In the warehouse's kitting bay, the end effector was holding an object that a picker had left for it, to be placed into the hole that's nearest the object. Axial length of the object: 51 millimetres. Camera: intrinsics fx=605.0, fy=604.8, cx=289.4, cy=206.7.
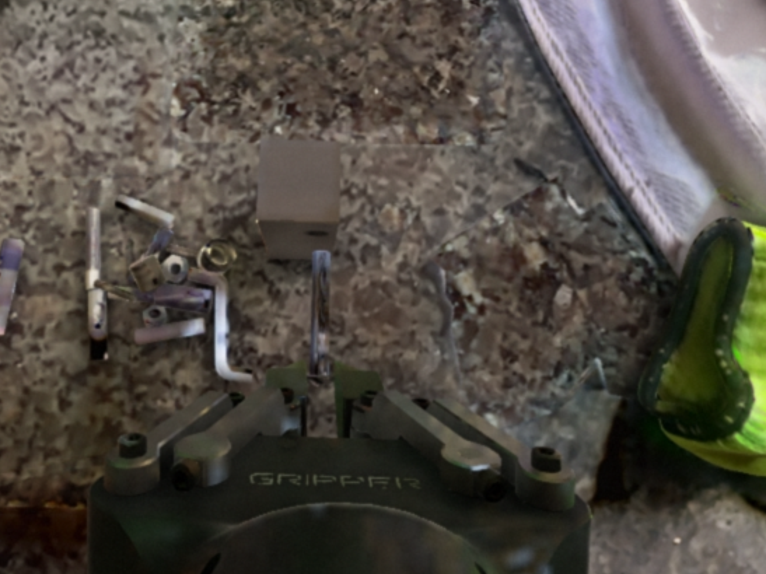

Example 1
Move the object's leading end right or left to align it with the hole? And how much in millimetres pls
2.2 mm left

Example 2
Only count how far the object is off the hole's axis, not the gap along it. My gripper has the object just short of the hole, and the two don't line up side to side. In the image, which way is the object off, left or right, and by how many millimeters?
Right, 2.2 mm

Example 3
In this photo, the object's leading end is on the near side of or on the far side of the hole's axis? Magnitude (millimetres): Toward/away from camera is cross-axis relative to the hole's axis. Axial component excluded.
Hard to tell from this view: somewhere between 0.0 mm and 11.0 mm to the far side. I'd look again from closer, or from another side.

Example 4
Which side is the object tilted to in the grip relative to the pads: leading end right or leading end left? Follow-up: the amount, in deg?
0 deg

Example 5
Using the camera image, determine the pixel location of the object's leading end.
[321, 252]

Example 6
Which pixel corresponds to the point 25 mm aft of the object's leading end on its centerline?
[320, 316]

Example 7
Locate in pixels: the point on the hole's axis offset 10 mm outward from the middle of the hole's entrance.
[315, 258]

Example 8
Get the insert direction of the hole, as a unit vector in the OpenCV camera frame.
[0.04, -0.96, 0.27]

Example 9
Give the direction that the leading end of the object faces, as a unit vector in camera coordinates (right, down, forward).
[0.03, -0.97, 0.26]

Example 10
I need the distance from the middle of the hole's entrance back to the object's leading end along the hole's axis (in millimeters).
6.8

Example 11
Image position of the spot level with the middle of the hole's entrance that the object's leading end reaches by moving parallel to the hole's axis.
[322, 235]

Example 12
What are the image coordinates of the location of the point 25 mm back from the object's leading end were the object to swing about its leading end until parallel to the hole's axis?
[319, 316]

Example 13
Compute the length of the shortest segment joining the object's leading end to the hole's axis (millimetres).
3.2
